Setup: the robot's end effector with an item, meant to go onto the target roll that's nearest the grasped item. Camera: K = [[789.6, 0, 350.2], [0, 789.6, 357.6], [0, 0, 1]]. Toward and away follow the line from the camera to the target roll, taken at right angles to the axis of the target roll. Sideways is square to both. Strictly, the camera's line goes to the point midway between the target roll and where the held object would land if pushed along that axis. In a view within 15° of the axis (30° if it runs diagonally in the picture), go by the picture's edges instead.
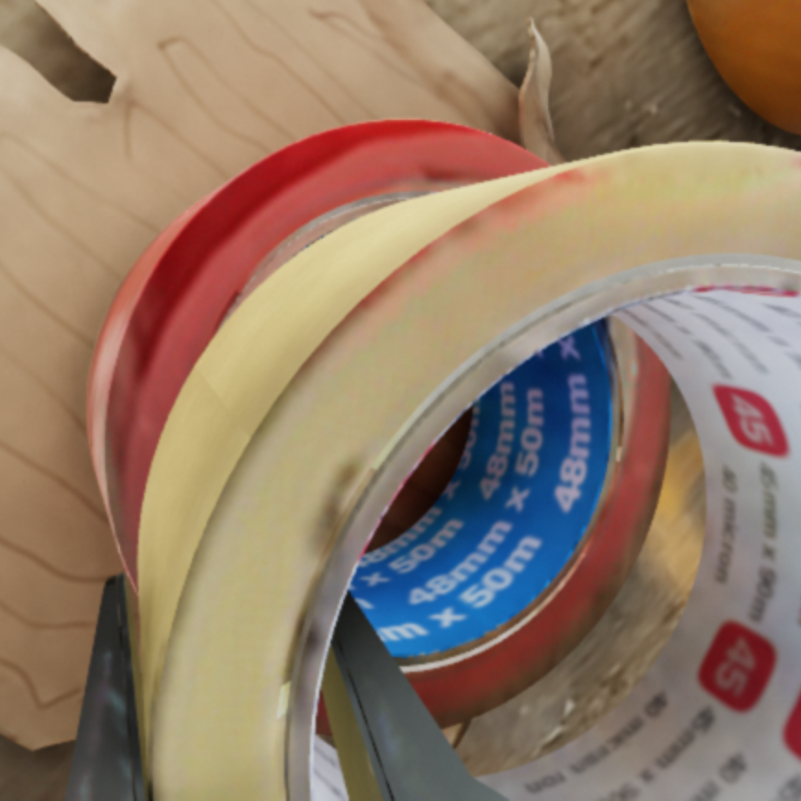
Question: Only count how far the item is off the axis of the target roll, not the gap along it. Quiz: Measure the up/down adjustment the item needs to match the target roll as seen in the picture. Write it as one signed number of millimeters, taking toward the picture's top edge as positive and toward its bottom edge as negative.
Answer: +10.5 mm

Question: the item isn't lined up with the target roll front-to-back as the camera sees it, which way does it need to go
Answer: forward, toward the camera

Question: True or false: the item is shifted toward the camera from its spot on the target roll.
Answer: False

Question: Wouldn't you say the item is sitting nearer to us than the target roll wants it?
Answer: No

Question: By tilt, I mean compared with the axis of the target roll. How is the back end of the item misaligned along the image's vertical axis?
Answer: Tilted down

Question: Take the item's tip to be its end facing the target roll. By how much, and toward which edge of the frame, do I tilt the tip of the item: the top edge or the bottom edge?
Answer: 5° toward the bottom edge

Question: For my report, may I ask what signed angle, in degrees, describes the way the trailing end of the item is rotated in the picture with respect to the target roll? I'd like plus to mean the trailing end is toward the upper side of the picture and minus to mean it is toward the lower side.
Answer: -5°

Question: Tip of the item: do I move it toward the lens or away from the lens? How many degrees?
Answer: Toward the lens, 3°

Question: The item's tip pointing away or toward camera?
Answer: away
